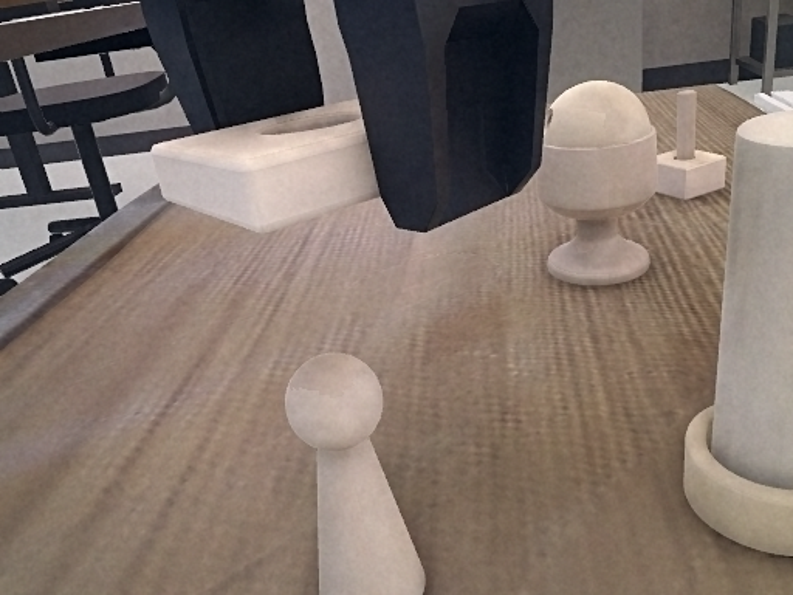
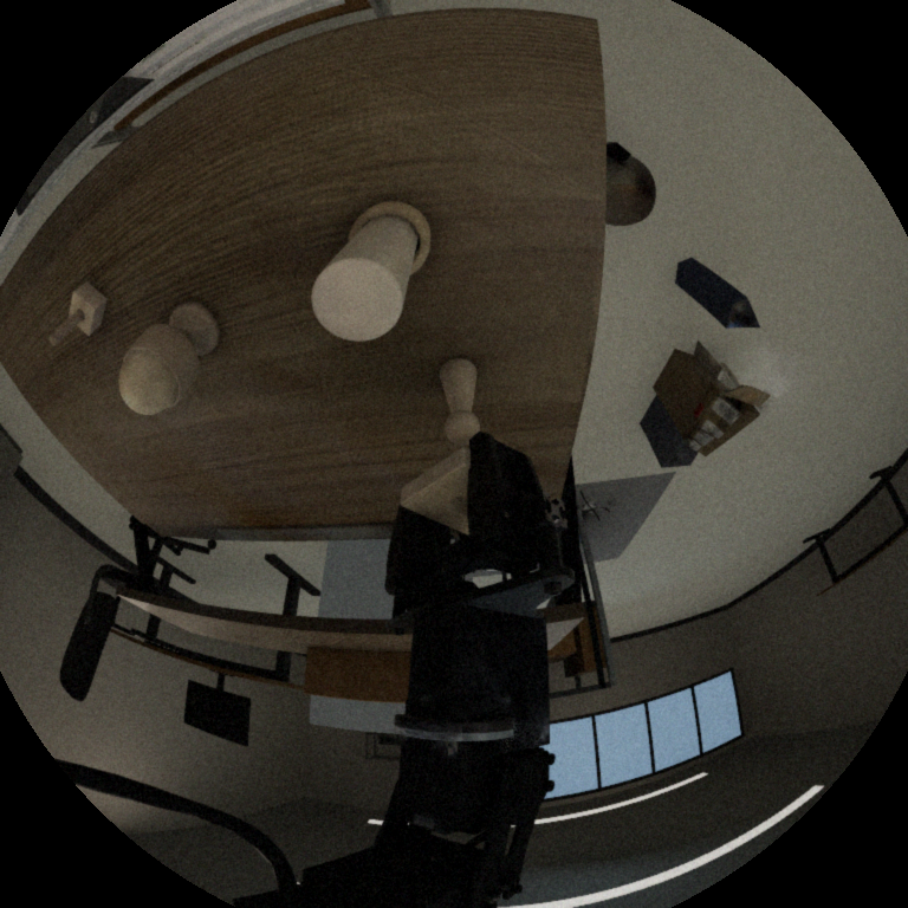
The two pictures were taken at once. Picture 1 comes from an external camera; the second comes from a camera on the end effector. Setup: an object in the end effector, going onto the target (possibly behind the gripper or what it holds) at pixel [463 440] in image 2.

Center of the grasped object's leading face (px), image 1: (324, 182)
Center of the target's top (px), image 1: (326, 360)
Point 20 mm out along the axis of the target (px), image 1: (307, 268)
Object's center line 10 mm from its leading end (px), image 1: (313, 125)
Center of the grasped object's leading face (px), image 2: (467, 487)
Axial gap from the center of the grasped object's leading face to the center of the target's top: 36.4 mm
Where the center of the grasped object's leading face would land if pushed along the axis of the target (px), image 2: (463, 431)
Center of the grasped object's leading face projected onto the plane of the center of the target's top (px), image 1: (357, 360)
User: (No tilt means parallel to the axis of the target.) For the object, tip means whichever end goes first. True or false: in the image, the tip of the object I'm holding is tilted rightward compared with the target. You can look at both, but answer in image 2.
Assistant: True
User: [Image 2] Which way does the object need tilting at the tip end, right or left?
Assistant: Left
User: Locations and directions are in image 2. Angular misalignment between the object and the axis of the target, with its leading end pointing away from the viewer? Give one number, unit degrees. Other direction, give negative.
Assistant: -1
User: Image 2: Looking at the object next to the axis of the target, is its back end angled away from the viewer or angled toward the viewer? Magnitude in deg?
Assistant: Away, 1°
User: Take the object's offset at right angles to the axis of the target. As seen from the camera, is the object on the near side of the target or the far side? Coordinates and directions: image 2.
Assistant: near
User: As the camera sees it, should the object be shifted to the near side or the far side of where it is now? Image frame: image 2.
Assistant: the far side
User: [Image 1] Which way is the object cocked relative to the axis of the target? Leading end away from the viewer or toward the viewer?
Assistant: Toward
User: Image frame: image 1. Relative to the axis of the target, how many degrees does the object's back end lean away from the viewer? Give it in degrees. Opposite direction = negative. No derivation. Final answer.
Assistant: +4
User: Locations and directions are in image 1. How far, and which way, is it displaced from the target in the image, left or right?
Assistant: 6.1 mm right
